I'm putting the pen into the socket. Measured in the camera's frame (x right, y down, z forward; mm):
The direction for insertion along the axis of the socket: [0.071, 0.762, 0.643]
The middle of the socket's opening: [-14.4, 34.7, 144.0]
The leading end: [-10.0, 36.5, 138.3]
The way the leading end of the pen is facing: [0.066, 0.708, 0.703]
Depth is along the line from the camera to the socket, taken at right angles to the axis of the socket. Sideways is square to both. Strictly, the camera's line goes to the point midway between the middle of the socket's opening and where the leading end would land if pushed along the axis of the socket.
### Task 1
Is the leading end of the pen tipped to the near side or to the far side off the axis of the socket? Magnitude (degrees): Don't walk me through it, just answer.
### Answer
Far side, 5°

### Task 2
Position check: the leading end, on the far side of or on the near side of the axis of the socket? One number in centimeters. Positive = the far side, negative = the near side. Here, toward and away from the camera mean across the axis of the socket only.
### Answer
-0.64

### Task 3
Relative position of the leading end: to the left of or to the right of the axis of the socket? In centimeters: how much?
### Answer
Right, 0.32 cm

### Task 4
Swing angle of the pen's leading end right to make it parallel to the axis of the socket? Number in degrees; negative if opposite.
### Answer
-1
